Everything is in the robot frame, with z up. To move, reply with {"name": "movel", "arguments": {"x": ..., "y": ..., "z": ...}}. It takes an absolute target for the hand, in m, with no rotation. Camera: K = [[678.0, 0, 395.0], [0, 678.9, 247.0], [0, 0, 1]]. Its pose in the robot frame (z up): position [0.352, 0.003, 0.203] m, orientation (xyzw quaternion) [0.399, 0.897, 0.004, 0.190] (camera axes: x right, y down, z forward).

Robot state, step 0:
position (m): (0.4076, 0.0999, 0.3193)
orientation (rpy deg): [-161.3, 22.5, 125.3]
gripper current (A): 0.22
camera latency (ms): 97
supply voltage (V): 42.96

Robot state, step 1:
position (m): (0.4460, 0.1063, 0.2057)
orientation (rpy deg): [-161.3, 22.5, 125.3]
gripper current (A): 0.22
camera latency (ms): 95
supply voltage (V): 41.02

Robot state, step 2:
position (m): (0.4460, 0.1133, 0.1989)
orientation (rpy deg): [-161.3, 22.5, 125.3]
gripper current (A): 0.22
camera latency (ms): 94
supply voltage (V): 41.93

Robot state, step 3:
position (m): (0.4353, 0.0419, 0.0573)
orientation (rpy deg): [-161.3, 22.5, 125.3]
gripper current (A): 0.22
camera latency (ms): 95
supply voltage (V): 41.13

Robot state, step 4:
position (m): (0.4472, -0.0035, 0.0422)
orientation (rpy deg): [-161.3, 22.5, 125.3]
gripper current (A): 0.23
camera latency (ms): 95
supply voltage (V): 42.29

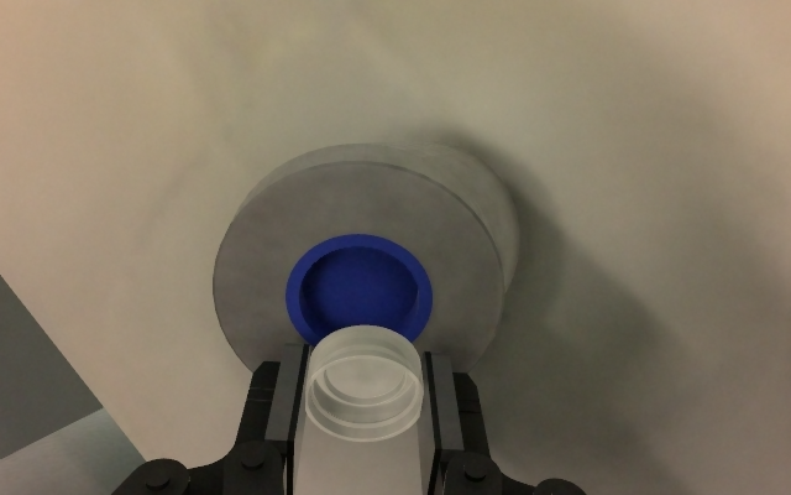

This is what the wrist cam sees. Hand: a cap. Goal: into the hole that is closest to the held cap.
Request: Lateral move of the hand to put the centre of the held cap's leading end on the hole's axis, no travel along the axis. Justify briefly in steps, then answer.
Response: Now at (0.4472, -0.0035, 0.0422)
Move by (-0.0153, -0.0120, 0.0058)
x: 0.4472 - 0.0153 = 0.4319
y: -0.0035 - 0.0120 = -0.0155
z: 0.0422 + 0.0058 = 0.0480
Answer: {"name": "movel", "arguments": {"x": 0.4319, "y": -0.0155, "z": 0.0480}}

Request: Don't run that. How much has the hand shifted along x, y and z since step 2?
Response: (0.0012, -0.1168, -0.1567)

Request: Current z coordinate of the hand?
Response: 0.0422
